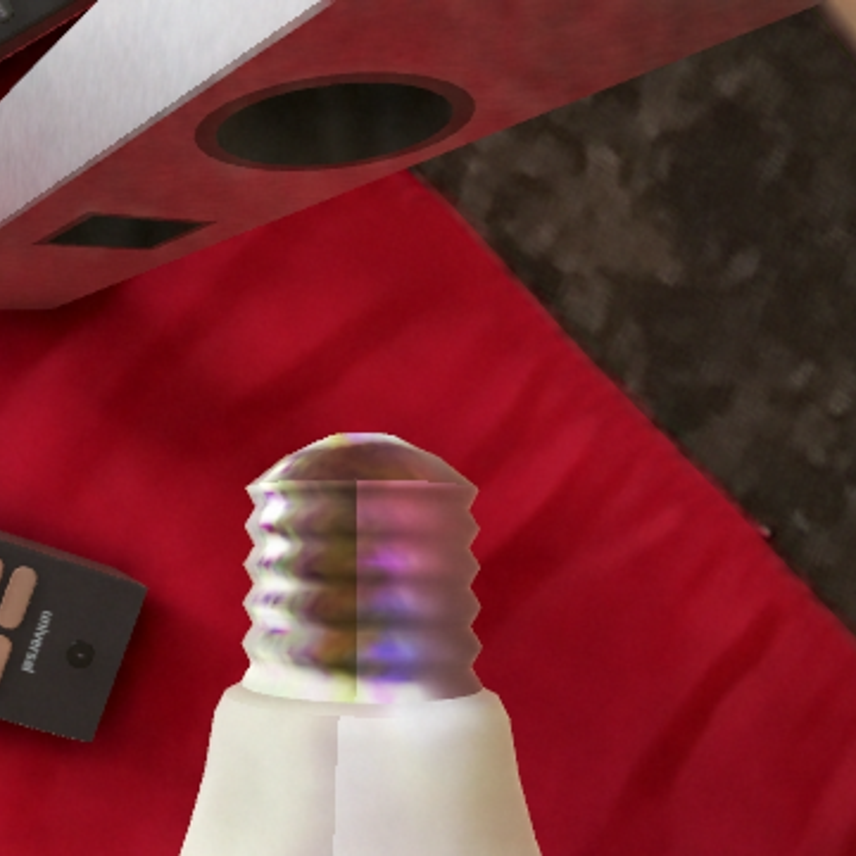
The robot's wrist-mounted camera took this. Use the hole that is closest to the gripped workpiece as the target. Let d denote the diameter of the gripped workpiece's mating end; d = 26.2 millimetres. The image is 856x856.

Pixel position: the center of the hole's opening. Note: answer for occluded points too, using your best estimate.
(334, 129)
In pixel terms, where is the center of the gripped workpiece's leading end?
(361, 438)
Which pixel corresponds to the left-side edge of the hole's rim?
(217, 143)
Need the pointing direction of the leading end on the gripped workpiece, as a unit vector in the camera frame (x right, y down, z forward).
[0.01, -0.99, 0.16]
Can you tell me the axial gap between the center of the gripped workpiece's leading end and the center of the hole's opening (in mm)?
37.0
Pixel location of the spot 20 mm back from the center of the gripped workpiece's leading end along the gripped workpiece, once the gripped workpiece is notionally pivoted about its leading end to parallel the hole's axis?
(378, 610)
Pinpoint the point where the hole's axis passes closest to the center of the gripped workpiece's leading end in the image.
(363, 436)
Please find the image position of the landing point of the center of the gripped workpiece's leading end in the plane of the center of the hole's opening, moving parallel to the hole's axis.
(330, 115)
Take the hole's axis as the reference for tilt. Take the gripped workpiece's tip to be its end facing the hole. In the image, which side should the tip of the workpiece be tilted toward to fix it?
Left
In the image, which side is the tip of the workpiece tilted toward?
Right
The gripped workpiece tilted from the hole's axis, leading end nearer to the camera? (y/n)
No
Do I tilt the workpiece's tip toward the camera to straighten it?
Yes.
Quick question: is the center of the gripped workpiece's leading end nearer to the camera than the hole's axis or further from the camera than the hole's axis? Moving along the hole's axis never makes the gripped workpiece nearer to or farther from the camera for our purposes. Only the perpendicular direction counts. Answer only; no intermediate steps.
Nearer
